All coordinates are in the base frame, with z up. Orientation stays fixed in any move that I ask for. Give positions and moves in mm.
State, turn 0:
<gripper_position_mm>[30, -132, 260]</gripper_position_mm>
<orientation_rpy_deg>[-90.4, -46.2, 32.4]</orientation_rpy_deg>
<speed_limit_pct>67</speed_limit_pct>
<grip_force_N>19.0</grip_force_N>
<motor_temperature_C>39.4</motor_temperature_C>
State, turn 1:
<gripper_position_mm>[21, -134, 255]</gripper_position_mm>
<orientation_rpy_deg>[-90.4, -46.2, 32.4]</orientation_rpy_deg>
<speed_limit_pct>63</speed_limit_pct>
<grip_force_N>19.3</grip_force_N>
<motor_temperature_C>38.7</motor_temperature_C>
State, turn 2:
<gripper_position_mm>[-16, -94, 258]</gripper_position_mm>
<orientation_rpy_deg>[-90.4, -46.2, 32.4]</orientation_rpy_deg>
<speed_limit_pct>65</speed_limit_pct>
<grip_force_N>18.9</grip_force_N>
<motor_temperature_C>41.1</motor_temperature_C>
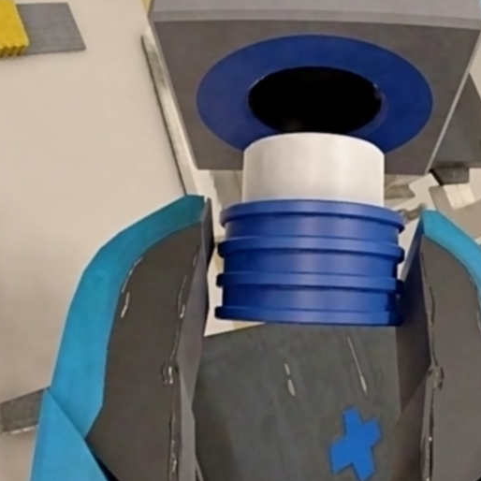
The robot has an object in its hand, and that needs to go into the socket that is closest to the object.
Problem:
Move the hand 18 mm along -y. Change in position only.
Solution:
[0, -18, 0]
